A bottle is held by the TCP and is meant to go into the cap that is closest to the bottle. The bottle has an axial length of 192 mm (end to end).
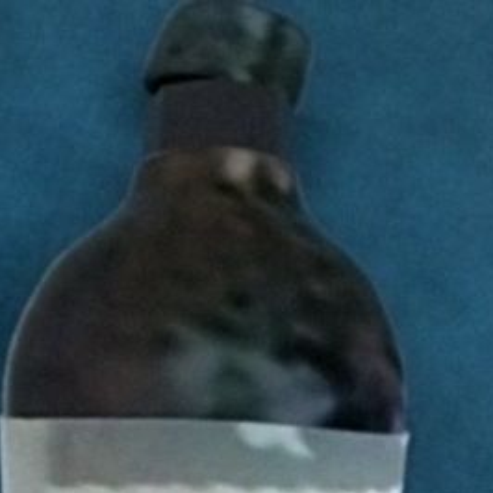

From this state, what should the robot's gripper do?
Tilt the bottle's rear end 13.3 degrees left and 4.0 degrees away from the camera, pivoting on its leading end. Move the bottle 0.9 mm left and 13.7 mm away from the camera. Then slide it straight in.
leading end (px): (220, 105)
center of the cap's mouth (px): (216, 101)
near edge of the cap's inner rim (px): (224, 78)
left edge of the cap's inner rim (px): (148, 85)
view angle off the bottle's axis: 66.1 degrees
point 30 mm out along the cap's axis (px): (169, 240)
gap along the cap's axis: 5.9 mm
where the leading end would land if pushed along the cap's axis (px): (230, 77)
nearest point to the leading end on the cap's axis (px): (206, 126)
